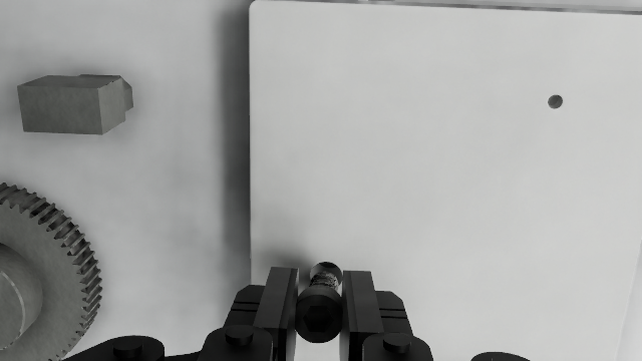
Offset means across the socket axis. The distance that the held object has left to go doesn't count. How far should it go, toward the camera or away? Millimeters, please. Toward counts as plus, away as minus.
+2.0 mm

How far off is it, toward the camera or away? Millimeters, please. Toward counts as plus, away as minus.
-2.0 mm

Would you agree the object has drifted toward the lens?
No

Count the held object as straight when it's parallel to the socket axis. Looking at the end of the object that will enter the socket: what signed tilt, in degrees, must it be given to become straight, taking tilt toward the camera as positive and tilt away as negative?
12.0°

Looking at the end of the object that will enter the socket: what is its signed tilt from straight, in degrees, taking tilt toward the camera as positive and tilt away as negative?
-12.0°
